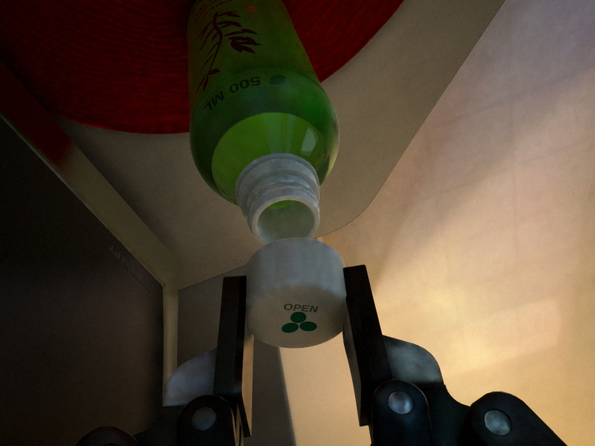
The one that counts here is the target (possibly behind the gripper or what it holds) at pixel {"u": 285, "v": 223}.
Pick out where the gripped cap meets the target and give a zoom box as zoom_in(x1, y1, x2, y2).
zoom_in(150, 130, 440, 420)
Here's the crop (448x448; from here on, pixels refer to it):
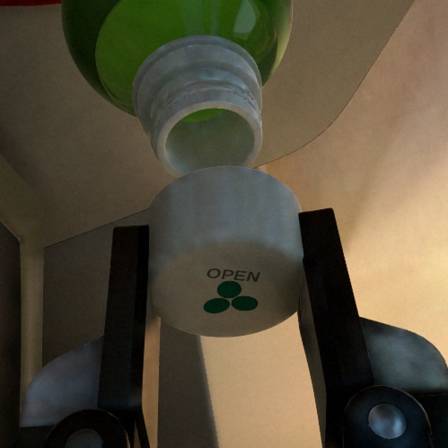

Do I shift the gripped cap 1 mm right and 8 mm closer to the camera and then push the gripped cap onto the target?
No. That move goes the wrong way. Swing the gripped cap's tail end 6.8° right, pivoting on its leading end. Shift the gripped cap 1 mm right and 8 mm farther from the camera. Then slide it straight on.

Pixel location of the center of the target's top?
(209, 144)

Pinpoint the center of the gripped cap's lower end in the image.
(223, 219)

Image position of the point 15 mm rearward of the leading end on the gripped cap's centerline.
(228, 281)

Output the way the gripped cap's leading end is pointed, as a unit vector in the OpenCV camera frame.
[-0.06, -0.67, 0.74]

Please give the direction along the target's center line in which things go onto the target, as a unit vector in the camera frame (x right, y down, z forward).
[-0.17, -0.63, 0.75]

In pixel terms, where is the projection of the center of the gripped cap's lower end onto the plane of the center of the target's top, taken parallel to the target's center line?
(200, 119)
